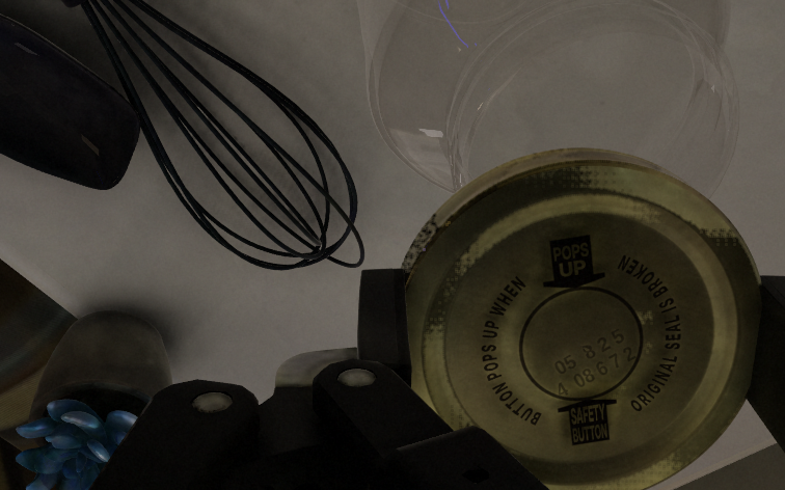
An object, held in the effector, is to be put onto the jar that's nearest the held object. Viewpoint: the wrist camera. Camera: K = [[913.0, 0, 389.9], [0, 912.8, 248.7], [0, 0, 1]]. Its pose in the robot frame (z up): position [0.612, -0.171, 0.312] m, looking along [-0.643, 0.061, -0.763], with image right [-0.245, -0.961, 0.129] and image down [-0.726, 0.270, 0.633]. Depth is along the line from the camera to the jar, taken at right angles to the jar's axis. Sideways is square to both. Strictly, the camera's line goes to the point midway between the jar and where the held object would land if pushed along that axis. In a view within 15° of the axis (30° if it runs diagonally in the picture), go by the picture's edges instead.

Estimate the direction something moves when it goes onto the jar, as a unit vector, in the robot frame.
[0.00, 0.00, -1.00]
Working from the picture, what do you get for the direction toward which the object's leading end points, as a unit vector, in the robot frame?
[-0.38, 0.00, -0.92]
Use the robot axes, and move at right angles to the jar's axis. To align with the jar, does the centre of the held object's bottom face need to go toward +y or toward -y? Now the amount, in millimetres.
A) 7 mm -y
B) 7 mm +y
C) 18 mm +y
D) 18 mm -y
D
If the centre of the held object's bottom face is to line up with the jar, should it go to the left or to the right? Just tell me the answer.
right
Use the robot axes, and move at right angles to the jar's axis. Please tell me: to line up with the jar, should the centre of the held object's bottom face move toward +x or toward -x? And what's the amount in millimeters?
+x, 8 mm
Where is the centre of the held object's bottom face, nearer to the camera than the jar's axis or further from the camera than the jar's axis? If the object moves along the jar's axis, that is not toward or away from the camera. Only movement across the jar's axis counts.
further
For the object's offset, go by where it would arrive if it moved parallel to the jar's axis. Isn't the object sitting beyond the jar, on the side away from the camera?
Yes
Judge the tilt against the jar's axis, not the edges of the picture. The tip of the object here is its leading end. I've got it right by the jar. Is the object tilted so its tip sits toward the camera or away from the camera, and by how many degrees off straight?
Tip away from the camera, 22°
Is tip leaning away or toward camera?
away
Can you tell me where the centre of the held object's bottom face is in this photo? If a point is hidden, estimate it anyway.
(567, 321)
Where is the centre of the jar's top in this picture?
(601, 159)
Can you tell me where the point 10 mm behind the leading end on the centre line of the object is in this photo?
(579, 343)
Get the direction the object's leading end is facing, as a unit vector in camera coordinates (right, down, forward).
[-0.03, -0.31, 0.95]
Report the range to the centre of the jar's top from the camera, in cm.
19.5 cm
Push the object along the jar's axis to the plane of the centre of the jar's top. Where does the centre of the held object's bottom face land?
(522, 210)
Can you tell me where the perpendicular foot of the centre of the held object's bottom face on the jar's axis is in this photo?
(659, 266)
